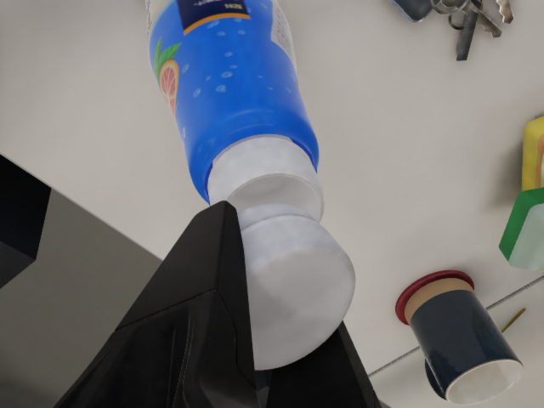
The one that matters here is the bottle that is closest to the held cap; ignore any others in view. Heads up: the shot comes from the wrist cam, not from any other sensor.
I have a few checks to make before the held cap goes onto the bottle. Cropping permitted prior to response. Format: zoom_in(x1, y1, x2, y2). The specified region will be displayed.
zoom_in(60, 70, 370, 380)
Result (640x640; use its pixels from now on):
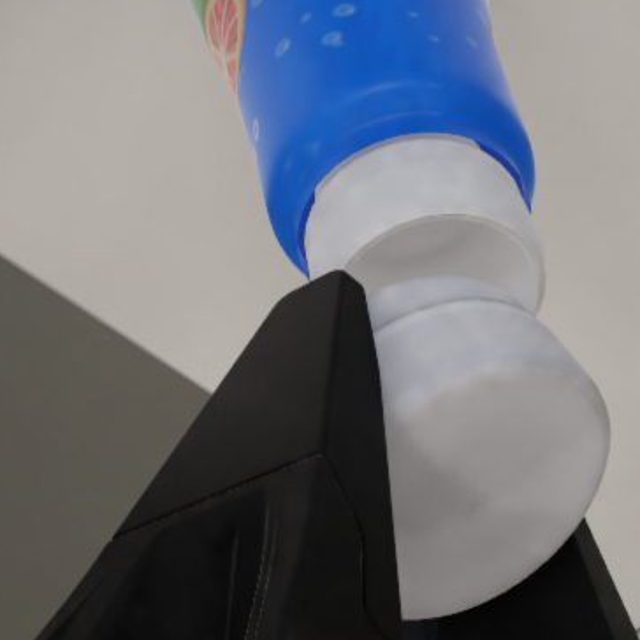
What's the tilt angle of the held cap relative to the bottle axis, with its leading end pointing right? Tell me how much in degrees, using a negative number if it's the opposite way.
-16
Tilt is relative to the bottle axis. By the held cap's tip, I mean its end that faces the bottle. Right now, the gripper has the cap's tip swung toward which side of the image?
Left
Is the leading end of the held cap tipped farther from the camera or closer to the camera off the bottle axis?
Farther
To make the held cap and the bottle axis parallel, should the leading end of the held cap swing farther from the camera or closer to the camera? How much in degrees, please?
Closer, 5°
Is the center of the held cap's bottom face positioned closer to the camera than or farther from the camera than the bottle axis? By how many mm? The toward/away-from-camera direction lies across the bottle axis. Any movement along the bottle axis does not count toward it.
Farther, 2 mm
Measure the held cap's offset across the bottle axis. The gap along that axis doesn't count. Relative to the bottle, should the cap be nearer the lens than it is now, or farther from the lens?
Nearer
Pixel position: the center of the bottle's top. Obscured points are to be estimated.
(436, 301)
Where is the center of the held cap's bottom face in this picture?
(406, 405)
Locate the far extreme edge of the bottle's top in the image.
(455, 376)
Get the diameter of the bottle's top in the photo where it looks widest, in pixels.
226 px
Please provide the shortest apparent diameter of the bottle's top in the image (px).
166 px
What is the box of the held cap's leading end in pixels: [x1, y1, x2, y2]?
[260, 271, 538, 526]
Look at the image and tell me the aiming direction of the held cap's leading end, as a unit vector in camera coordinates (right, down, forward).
[-0.44, -0.47, 0.76]
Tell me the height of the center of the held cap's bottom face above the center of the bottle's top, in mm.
16 mm
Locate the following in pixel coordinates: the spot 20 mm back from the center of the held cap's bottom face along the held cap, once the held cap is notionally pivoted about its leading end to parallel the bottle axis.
(436, 525)
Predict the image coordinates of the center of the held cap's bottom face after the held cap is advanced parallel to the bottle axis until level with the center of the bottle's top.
(387, 327)
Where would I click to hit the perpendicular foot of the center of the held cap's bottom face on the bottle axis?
(460, 377)
